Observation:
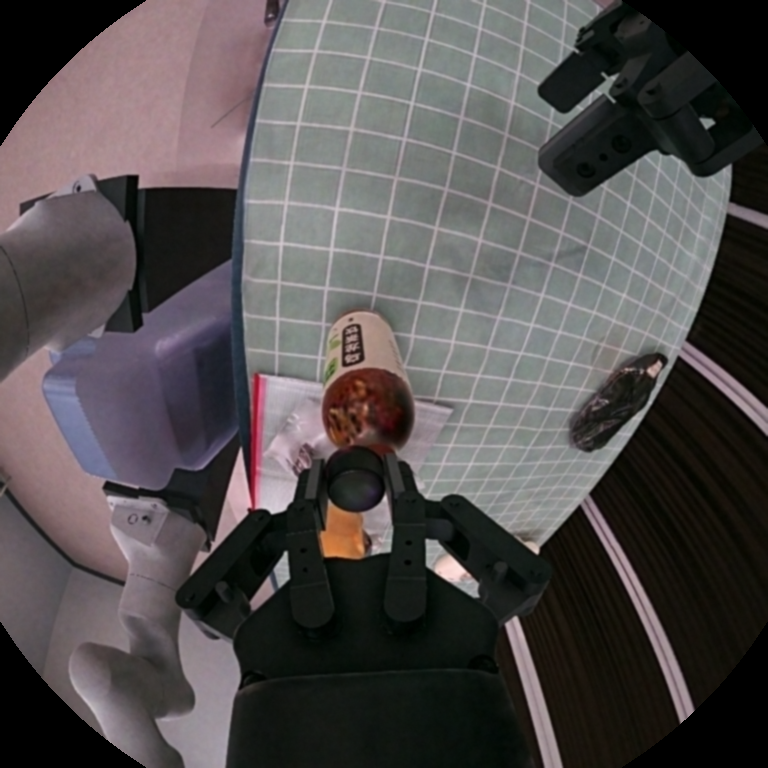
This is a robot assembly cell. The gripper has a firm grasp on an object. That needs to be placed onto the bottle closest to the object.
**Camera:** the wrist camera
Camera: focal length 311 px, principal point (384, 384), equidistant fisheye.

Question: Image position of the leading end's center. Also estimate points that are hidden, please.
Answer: (354, 469)
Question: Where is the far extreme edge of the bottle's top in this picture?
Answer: (375, 475)
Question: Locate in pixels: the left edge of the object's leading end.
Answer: (325, 472)
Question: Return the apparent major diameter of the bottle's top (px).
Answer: 46 px
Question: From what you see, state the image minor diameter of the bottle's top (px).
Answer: 31 px
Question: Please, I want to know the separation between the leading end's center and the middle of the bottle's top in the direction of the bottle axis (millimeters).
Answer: 4.7 mm
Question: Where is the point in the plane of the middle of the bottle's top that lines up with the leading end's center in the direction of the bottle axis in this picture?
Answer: (354, 463)
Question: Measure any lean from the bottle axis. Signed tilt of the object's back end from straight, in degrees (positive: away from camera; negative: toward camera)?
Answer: -14°
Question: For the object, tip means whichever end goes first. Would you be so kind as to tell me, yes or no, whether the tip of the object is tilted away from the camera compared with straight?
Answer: Yes
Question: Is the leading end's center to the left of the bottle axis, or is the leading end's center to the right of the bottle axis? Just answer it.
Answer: Left
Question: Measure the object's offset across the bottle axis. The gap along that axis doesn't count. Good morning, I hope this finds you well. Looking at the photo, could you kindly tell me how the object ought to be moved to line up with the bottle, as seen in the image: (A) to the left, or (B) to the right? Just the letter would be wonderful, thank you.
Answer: B
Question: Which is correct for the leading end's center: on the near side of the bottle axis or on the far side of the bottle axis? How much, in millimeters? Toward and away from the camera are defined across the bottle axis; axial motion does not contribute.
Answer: Far side, 1.6 mm
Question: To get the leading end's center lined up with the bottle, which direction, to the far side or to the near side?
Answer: Near side
